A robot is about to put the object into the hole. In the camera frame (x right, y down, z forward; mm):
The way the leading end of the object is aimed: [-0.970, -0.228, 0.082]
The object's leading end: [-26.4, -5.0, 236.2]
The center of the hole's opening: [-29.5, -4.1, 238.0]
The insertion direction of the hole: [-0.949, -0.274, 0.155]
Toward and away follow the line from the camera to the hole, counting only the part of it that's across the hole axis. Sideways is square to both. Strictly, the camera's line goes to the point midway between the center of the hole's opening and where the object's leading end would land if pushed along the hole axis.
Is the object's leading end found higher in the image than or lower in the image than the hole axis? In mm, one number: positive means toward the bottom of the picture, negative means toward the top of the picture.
-2
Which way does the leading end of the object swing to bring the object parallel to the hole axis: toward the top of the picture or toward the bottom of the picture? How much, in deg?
3° up
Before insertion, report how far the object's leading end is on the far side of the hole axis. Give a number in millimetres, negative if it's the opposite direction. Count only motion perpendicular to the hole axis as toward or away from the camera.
-1
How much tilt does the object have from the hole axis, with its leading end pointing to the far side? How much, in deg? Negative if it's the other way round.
-4
